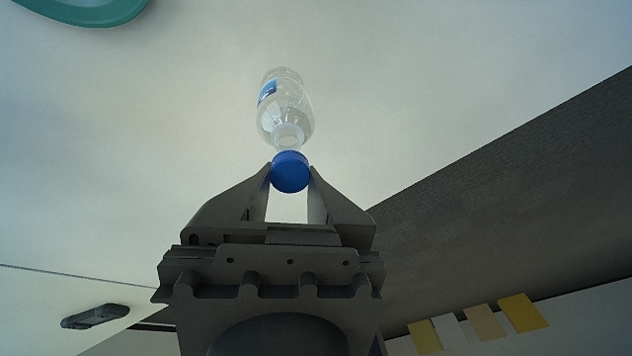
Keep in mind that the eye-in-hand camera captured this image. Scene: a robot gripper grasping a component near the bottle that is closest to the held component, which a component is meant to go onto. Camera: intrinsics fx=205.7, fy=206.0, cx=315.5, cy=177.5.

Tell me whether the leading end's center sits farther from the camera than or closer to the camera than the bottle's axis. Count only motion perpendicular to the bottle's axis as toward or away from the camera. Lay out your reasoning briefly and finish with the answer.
Leading end at (290, 167), bottle at (288, 145)
Gap along the axis ≈ 32.2 mm
Pushed straight on, it lands at (288, 143)
Its miss has a component of 2.1 px closer to the camera
Scale that way ≈ 0.93 px/mm
Offset = 2.1 / 0.93 = 2.3 mm
Answer: Closer

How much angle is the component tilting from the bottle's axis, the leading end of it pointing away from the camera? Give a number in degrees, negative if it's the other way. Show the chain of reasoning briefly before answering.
If it were straight, the component would be seen about 41° from end-on
It's seen about 29° from end-on
Its back end leans 41 - 29 = 12° closer to the camera, so its leading end points farther from the camera
Answer: 12
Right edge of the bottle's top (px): (301, 144)
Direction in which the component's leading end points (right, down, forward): [-0.11, -0.53, 0.84]
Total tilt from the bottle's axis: 13 degrees
